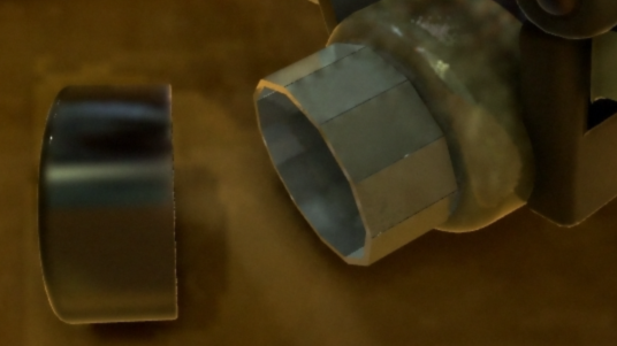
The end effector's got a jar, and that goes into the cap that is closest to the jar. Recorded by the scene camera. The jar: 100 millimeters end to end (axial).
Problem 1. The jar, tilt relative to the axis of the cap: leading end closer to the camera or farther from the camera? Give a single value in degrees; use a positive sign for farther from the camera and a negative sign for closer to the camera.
-3
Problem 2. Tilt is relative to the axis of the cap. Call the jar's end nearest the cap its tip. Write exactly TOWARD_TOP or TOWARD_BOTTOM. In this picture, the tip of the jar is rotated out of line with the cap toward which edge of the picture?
TOWARD_BOTTOM
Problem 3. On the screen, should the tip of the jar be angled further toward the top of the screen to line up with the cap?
Yes
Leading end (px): (305, 172)
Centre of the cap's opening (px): (174, 197)
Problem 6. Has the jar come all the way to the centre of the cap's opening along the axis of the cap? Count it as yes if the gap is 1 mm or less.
No
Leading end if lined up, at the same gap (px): (299, 192)
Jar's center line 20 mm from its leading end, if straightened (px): (410, 169)
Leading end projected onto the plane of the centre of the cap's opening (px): (173, 177)
